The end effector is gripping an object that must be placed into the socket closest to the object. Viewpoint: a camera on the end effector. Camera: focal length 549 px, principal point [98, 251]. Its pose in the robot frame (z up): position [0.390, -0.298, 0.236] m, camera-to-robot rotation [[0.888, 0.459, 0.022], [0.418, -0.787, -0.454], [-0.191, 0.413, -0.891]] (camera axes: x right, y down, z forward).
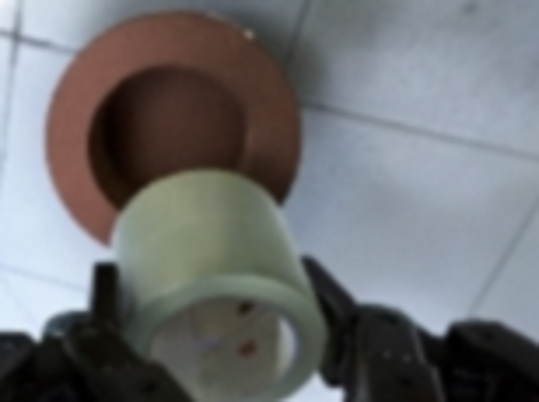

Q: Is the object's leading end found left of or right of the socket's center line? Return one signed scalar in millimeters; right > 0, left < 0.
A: +15.0
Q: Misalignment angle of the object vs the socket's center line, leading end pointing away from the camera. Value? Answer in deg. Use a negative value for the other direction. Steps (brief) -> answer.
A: Leading end at [196, 244]
30 mm back along its center line: [210, 308]
If it were straight, that would be at [192, 287]
The difference has a component of 19.4 px away from the camera
At about 3.08 px/mm, that's 19.4 / 3.08 = 6.3 mm
Its tail end leans asin(6.3 / 30) = 12° that way, so its leading end points towards the camera
Final answer: -12
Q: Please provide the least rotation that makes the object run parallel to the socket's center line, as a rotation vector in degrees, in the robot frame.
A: [-8, -15, 0]
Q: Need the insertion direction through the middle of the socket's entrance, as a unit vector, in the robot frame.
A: [0.00, 0.00, -1.00]
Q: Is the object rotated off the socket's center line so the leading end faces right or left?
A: Left
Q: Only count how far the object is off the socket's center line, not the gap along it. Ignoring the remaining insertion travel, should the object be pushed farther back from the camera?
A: No.
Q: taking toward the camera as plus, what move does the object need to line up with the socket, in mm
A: +24.1 mm
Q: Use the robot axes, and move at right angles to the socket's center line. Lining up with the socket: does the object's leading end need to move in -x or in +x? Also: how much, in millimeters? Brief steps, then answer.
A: Move right ≈ -15.0 mm, along [0.94, 0.33, 0.00]
Move away from the camera ≈ -24.1 mm, along [0.33, -0.94, 0.00]
x: -15.0 × 0.94 + -24.1 × 0.33 = -22.1 mm
Final answer: 22.1 mm -x
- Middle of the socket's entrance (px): [167, 151]
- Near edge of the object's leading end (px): [216, 169]
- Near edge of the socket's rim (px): [180, 64]
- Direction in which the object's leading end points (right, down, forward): [0.01, -0.62, 0.79]
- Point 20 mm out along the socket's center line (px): [162, 166]
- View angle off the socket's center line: 15 degrees
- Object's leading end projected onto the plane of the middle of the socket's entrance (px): [198, 221]
